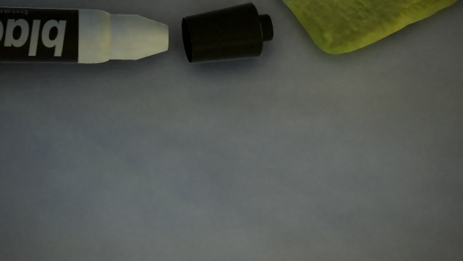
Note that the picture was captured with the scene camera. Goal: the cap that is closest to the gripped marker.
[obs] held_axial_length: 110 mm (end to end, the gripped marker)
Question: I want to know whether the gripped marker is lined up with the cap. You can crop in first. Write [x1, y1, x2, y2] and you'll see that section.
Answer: [10, 0, 230, 220]
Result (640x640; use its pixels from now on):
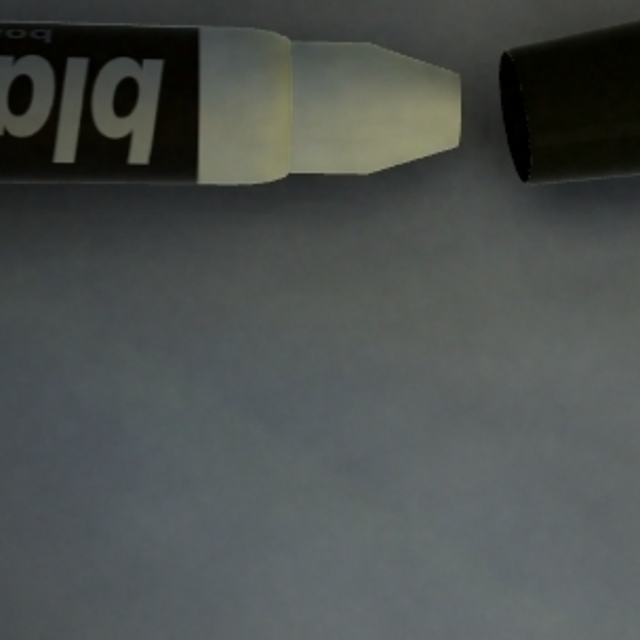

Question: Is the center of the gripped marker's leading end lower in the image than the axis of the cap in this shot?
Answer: no

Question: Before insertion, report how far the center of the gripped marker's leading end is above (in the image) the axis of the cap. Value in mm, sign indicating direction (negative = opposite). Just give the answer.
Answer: 2

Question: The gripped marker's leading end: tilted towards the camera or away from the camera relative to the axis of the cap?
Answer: towards

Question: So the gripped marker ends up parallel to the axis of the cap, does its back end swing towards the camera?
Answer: yes

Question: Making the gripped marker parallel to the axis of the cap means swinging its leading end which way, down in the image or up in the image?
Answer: up

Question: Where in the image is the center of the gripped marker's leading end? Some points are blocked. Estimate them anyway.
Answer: (458,110)

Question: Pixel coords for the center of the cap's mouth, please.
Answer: (517,117)

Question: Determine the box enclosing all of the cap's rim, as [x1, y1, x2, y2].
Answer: [501, 51, 532, 182]

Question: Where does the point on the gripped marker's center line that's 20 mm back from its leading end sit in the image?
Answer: (276,106)

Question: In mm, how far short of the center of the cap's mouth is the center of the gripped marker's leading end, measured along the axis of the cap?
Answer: 7 mm

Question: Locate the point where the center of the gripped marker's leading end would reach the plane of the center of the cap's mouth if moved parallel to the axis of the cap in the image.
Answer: (515,101)
